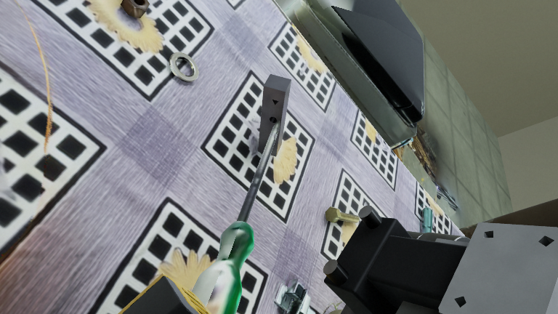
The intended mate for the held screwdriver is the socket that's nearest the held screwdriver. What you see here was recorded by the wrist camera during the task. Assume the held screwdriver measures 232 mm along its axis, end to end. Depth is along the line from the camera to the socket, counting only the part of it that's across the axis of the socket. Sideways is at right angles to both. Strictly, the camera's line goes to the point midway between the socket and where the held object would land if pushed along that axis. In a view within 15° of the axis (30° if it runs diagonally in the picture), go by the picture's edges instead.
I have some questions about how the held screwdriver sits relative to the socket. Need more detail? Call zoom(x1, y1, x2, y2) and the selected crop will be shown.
zoom(220, 80, 320, 180)
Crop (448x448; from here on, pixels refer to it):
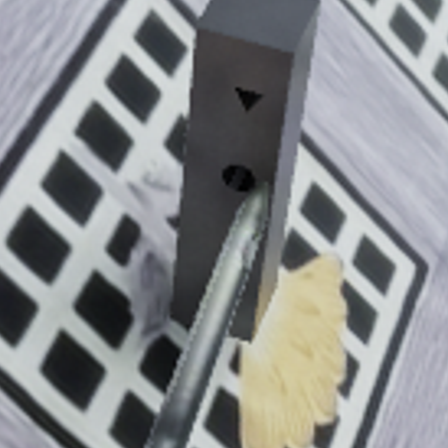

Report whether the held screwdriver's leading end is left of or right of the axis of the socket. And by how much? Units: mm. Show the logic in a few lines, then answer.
Leading end at (263, 185), socket at (238, 178)
Gap along the axis ≈ 0.7 mm
Pushed straight in, it lands at (264, 184)
Its miss has a component of 25.5 px right
Scale that way ≈ 4.81 px/mm
Offset = 25.5 / 4.81 = 5.3 mm
Final answer: right, 5.3 mm

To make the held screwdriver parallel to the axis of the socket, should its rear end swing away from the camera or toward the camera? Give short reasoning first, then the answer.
If it were straight, the held screwdriver would be seen about 43° from end-on
It's seen about 27° from end-on
Its rear end leans 43 - 27 = 16° toward the camera, so its leading end points away from the camera
Final answer: away

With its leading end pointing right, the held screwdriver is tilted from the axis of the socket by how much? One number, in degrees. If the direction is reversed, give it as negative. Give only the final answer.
-1

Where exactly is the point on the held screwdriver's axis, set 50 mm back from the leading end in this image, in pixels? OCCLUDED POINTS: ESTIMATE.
(215, 303)

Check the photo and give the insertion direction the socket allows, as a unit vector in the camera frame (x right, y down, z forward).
[0.29, -0.68, 0.67]

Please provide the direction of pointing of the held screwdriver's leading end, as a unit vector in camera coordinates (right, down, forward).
[0.17, -0.51, 0.84]
